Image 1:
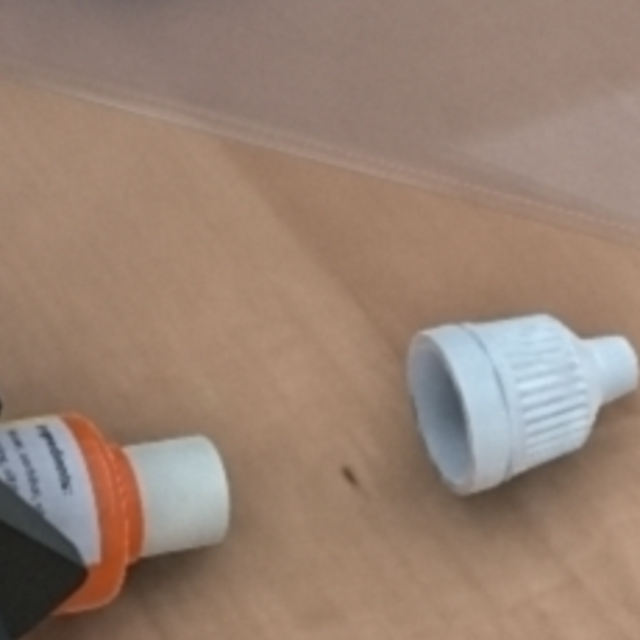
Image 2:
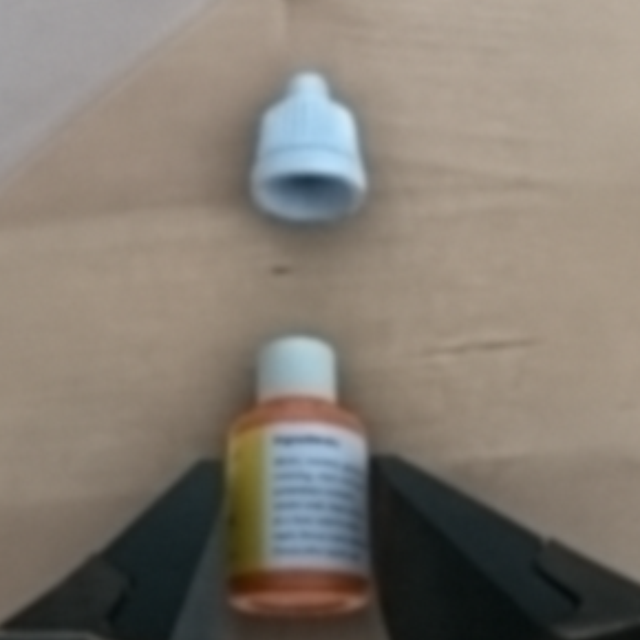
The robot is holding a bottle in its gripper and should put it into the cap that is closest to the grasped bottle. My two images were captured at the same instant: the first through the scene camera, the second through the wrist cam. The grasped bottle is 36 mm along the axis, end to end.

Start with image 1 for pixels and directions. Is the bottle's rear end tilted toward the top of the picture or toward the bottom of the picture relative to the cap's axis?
Up

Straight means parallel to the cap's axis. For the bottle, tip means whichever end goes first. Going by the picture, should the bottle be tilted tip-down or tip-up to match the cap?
tip-up

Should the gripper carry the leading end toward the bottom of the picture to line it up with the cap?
No

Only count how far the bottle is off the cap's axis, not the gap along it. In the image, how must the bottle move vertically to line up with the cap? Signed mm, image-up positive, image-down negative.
+1.0 mm

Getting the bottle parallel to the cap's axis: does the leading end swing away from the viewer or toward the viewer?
Toward

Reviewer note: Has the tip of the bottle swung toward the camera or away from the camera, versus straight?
The tip has swung 9° away from the camera.

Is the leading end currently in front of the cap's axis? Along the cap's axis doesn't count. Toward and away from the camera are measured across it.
No

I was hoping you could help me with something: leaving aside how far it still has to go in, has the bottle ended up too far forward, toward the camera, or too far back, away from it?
back
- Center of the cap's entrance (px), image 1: (439, 414)
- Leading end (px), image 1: (207, 489)
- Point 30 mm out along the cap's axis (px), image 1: (154, 493)
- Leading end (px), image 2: (296, 355)
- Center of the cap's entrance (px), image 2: (308, 197)
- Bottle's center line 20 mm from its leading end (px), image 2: (297, 487)
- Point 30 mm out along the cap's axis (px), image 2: (307, 388)
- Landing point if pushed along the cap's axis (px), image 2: (297, 207)
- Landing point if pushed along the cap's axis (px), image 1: (432, 426)

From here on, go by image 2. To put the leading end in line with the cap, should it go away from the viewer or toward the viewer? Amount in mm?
Toward, 3.2 mm
